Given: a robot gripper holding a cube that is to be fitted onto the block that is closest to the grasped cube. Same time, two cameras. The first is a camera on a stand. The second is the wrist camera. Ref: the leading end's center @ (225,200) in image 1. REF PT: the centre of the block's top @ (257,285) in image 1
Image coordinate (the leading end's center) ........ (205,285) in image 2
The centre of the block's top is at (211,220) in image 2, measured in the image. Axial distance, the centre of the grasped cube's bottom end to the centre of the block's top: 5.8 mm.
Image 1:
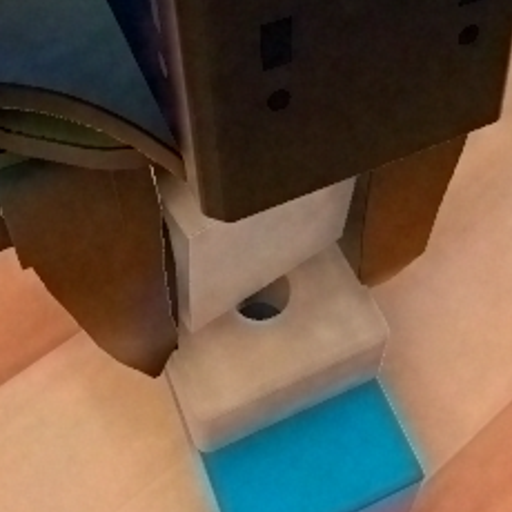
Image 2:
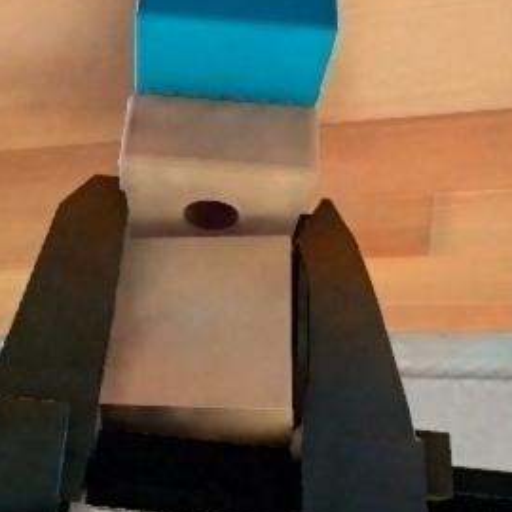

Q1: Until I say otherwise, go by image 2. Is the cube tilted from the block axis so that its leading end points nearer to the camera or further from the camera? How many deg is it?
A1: 4° further
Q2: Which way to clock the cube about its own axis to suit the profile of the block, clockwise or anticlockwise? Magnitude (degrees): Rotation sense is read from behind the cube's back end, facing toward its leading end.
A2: 11° clockwise
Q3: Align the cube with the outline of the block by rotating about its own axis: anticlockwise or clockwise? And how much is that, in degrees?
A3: 11° clockwise
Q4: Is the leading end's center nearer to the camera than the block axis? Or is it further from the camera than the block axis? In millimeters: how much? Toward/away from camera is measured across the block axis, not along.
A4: 11.8 mm further
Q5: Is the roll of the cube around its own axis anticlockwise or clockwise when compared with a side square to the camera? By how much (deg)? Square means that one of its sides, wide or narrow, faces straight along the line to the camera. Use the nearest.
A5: 9° anticlockwise
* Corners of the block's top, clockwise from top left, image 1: (127,240), (308,173), (396,334), (195,423)
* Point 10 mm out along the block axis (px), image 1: (258,251)
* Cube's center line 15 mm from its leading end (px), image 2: (200,363)
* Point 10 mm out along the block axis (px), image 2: (207,273)
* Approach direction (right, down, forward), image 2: [0.12, -0.84, 0.52]
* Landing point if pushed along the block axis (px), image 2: (207,255)
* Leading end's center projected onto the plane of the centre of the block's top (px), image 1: (226,221)
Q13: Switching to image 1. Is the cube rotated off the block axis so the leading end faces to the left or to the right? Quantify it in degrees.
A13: 2° left
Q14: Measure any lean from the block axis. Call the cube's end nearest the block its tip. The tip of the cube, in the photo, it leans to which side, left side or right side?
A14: left
